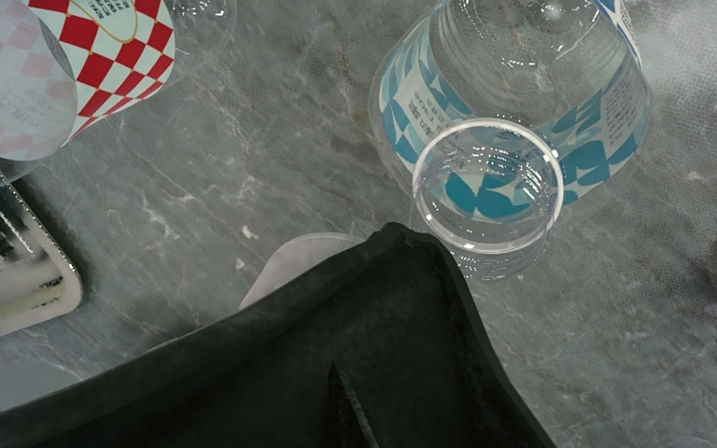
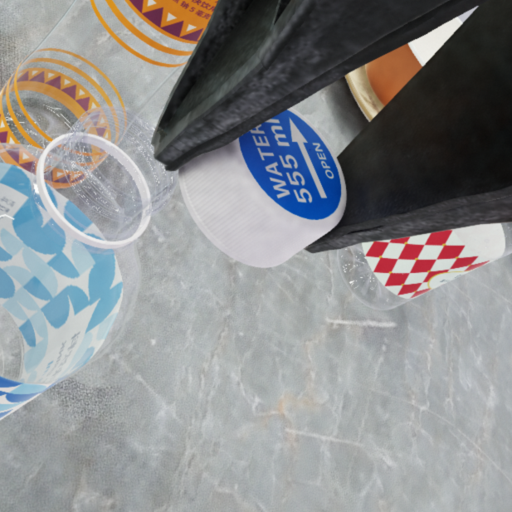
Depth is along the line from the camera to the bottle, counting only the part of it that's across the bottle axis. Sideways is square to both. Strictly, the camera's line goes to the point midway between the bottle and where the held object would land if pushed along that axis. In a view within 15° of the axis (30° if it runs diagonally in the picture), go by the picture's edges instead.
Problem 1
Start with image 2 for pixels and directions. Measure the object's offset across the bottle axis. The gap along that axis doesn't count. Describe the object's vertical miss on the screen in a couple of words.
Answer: Too far down
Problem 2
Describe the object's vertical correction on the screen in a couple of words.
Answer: Move it up
